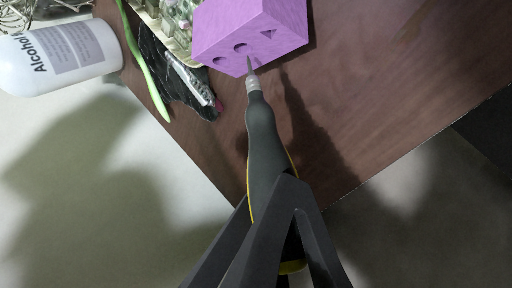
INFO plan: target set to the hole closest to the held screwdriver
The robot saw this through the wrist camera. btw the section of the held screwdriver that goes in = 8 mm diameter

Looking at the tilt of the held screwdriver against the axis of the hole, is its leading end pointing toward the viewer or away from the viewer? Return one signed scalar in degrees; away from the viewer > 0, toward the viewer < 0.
10

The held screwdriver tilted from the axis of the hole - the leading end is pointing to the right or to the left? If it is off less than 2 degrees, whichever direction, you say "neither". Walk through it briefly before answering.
Leading end at [247, 55]
50 mm back along its center line: [264, 138]
If it were straight, that would be at [247, 145]
The difference has a component of 15.6 px to the right
At about 2.05 px/mm, that's 15.6 / 2.05 = 7.6 mm
Its tail end leans asin(7.6 / 50) = 9° that way, so its leading end points to the left
Answer: Left

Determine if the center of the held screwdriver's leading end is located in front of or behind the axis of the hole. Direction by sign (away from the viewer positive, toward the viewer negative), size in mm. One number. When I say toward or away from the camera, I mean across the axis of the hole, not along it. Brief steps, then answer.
Leading end at [247, 55], hole at [243, 48]
Gap along the axis ≈ 4.6 mm
Pushed straight in, it lands at [247, 47]
Its miss has a component of 0.7 px toward the viewer
Scale that way ≈ 1.01 px/mm
Offset = 0.7 / 1.01 = 0.7 mm
Answer: -0.7

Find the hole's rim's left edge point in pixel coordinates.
[233, 48]

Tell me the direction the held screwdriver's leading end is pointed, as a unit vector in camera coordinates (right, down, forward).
[-0.17, -0.90, 0.39]

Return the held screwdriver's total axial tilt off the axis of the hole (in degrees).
14 degrees
